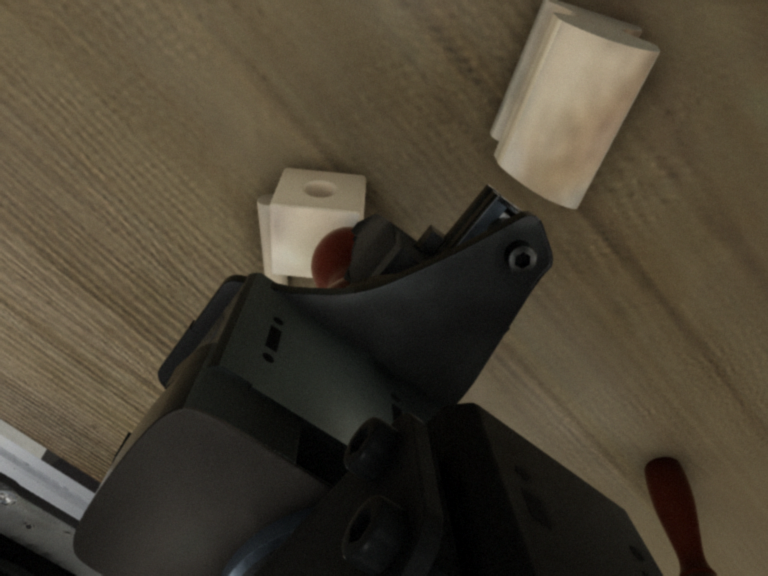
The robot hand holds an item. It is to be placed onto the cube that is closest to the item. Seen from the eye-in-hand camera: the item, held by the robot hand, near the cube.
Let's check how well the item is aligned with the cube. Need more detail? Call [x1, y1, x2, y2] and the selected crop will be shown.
[210, 120, 520, 430]
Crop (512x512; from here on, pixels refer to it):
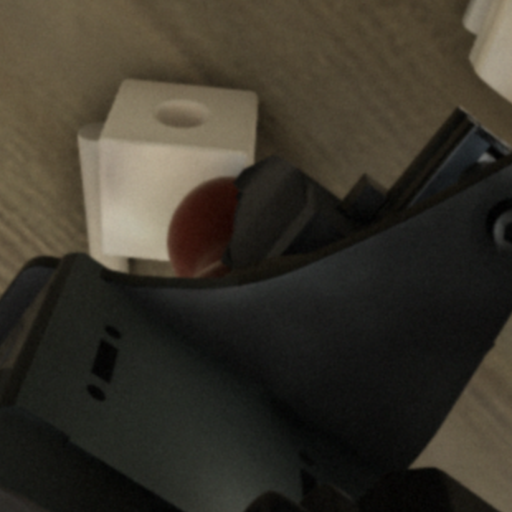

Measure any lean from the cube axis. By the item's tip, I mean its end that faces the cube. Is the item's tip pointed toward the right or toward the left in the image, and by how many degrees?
Toward the left, 8°

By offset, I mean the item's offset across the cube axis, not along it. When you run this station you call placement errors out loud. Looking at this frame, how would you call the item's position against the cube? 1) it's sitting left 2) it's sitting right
2

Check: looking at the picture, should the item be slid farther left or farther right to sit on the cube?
Farther left

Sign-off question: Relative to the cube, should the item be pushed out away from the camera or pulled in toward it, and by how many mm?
Out away from the camera, 5.5 mm

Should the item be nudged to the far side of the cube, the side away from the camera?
Yes

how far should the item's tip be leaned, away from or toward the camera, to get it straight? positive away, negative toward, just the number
-15°
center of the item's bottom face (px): (228, 228)
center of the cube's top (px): (170, 208)
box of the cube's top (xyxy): [96, 140, 245, 271]
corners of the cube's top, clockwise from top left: (96, 140), (245, 155), (238, 271), (100, 256)
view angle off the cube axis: 34 degrees
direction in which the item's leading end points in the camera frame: [-0.13, -0.41, 0.90]
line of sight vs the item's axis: 22 degrees
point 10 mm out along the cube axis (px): (162, 235)
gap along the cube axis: 10.1 mm
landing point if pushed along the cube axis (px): (233, 201)
